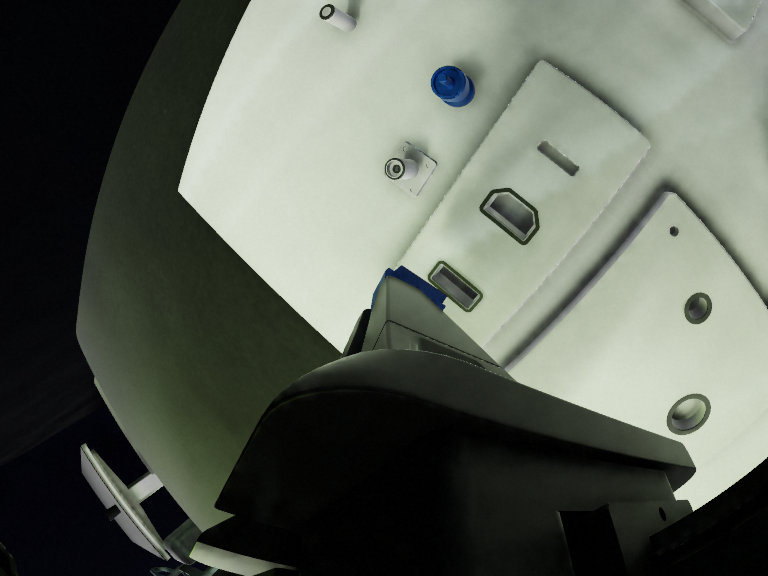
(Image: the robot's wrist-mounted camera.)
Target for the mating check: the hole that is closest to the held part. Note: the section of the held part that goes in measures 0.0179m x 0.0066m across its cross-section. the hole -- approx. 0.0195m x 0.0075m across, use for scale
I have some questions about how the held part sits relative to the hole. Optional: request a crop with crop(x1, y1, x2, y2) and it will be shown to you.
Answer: crop(350, 220, 490, 360)
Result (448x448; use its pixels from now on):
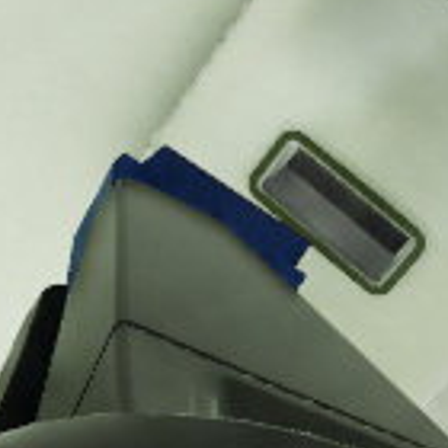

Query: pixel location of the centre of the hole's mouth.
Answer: (335, 213)

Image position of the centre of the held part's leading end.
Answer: (223, 217)

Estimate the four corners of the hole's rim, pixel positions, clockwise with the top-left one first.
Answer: (292, 142), (413, 242), (377, 284), (259, 186)

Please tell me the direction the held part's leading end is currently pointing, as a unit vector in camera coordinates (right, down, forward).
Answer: [0.40, -0.34, 0.85]

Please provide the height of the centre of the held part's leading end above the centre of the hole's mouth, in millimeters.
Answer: 29.1

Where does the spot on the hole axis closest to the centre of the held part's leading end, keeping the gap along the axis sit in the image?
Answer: (262, 294)

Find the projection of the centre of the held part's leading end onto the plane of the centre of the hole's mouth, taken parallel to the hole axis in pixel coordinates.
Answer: (303, 149)

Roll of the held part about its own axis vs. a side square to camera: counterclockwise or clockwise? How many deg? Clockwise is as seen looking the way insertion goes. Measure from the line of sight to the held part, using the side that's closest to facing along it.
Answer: 10 degrees counterclockwise

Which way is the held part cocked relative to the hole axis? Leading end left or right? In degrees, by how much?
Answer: 2 degrees left

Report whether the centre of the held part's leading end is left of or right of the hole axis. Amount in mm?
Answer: 4.6 mm left

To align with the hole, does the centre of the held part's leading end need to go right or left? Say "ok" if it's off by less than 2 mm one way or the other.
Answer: Right

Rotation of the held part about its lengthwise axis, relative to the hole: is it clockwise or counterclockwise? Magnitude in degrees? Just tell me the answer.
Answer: 5 degrees counterclockwise

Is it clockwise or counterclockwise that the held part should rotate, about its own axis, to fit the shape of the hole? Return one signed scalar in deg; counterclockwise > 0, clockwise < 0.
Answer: -5

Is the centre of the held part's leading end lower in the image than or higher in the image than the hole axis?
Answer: Higher
